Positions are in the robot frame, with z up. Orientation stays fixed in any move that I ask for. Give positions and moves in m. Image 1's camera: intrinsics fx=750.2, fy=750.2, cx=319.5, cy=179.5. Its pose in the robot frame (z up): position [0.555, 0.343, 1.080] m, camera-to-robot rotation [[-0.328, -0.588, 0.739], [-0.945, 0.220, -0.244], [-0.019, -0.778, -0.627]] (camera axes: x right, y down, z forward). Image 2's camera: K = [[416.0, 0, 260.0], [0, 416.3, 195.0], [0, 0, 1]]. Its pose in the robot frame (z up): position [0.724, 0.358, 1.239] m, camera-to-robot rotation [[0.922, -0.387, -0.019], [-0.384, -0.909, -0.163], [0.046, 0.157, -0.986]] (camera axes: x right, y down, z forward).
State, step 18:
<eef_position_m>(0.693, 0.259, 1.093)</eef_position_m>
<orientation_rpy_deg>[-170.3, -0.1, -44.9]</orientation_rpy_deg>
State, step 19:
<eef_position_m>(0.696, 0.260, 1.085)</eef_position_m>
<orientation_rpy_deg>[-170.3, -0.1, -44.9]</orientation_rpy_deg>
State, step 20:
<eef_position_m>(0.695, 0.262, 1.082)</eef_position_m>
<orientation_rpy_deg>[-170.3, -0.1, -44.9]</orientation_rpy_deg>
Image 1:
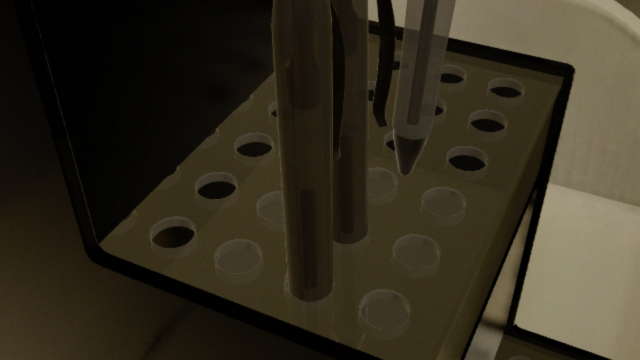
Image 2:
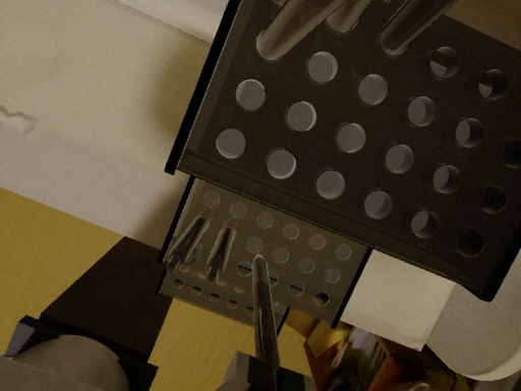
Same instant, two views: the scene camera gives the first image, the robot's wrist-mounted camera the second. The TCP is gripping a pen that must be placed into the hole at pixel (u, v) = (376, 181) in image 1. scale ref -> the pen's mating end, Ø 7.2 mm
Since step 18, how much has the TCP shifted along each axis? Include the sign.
(0.002, 0.003, -0.011)
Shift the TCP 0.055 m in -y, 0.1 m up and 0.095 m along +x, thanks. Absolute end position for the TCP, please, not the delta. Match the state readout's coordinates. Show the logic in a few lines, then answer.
Now at (0.695, 0.262, 1.082)
Move by (0.095, -0.055, 0.100)
x: 0.695 + 0.095 = 0.790
y: 0.262 - 0.055 = 0.207
z: 1.082 + 0.100 = 1.182
Answer: (0.790, 0.207, 1.182)
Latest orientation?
[-170.3, -0.1, -44.9]
